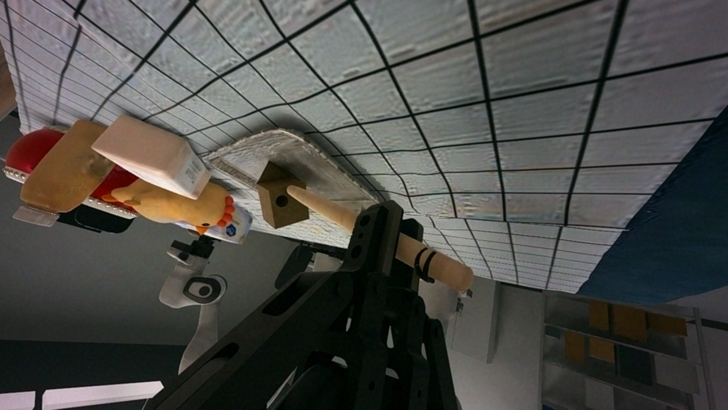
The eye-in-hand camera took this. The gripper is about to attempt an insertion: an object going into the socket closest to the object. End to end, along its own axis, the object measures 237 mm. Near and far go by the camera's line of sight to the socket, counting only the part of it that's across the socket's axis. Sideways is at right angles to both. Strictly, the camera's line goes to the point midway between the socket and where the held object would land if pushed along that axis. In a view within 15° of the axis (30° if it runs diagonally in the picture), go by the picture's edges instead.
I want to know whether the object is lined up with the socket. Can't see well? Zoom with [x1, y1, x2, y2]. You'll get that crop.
[240, 140, 340, 240]
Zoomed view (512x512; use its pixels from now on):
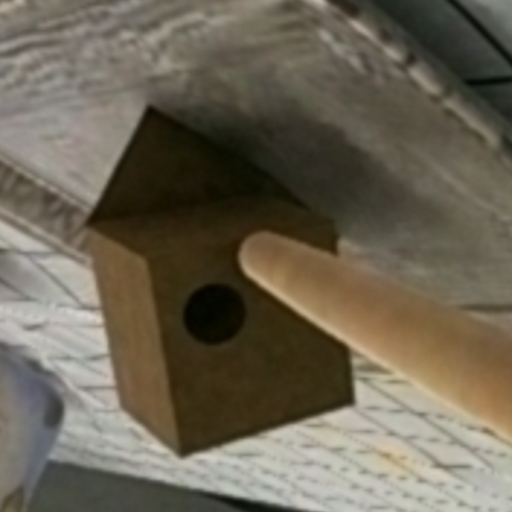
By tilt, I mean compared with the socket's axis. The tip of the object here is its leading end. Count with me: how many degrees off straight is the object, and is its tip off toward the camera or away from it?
9.4 degrees, away from the camera.
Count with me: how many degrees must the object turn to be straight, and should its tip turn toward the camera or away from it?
9.4 degrees, toward the camera.
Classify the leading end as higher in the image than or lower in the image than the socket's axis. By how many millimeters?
17 mm higher
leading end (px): [263, 255]
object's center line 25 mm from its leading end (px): [294, 271]
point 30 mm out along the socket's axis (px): [268, 344]
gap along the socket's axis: 9 mm
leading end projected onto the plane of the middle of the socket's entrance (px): [247, 247]
